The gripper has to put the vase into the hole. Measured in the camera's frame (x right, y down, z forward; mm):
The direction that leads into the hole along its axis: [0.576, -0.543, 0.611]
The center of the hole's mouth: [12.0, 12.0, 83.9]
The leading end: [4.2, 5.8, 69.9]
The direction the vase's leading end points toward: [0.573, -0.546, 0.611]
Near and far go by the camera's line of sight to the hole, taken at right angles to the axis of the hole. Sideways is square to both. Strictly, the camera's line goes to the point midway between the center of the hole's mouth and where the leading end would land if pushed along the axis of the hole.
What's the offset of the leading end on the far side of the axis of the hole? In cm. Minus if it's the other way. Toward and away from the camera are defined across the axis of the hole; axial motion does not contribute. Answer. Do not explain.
-1.20
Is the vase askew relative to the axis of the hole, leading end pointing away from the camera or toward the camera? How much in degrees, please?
0°
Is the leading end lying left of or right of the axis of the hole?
left
